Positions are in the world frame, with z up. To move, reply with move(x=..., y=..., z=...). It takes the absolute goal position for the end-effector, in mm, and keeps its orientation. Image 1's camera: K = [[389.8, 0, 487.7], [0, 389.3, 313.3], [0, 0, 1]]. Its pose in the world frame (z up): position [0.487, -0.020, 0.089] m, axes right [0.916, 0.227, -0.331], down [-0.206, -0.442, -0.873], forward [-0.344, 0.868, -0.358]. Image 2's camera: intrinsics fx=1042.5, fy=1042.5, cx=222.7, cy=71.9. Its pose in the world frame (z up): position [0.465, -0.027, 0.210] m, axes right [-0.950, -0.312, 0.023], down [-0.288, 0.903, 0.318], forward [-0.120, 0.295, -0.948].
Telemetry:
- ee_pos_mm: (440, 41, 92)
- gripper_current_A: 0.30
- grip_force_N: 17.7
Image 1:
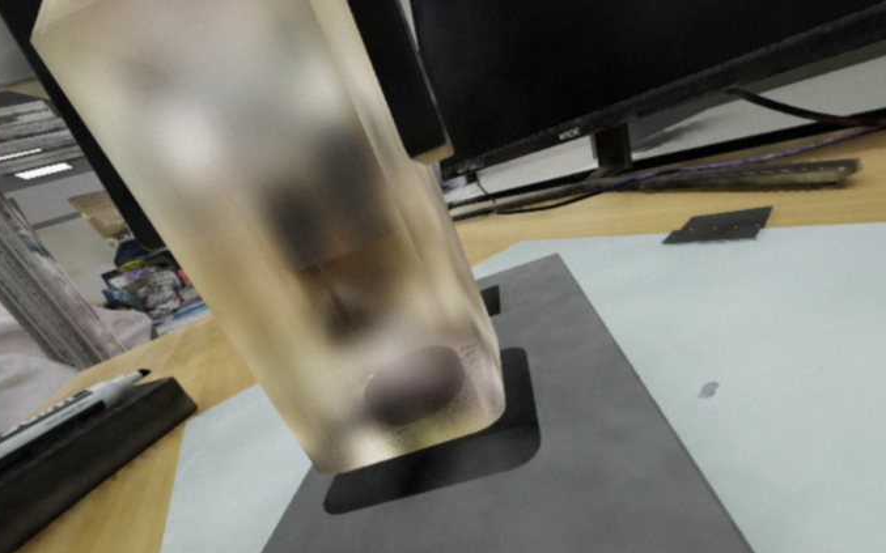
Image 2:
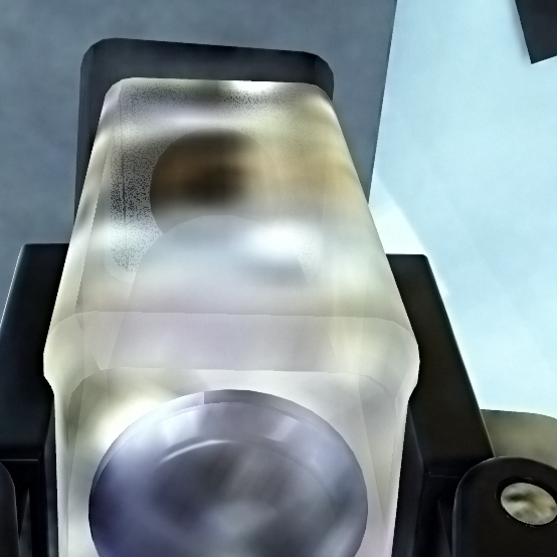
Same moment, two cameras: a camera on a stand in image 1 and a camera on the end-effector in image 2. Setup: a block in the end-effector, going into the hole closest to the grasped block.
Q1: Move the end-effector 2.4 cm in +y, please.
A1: move(x=440, y=65, z=92)
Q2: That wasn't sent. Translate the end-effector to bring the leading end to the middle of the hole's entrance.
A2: move(x=443, y=40, z=87)
